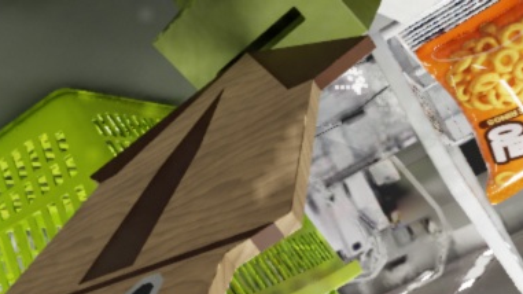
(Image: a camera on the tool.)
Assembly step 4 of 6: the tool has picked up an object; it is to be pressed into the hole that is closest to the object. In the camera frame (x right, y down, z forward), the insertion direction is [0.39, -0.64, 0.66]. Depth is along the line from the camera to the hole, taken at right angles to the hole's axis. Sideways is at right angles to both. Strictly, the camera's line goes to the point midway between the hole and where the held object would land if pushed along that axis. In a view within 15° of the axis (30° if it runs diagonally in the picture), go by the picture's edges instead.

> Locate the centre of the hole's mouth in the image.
[258, 48]
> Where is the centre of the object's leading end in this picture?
[250, 57]
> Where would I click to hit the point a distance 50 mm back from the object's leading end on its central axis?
[205, 129]
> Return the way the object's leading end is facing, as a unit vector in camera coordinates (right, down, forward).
[0.39, -0.66, 0.64]
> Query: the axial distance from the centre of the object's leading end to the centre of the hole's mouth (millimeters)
2 mm
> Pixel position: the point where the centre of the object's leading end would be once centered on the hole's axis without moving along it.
[256, 51]
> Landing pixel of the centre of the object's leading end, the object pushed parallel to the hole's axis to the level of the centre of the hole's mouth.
[252, 55]
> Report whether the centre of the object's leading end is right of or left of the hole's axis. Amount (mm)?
left, 1 mm
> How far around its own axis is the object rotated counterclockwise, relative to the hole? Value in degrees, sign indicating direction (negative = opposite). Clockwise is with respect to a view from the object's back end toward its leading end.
-10
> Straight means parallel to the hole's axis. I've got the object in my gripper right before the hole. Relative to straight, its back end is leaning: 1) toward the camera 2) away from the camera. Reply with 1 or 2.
2
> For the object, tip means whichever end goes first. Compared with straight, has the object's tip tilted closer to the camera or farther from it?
Closer to the camera.
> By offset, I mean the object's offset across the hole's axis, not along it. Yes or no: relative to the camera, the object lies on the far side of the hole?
Yes
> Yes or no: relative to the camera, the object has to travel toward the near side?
Yes
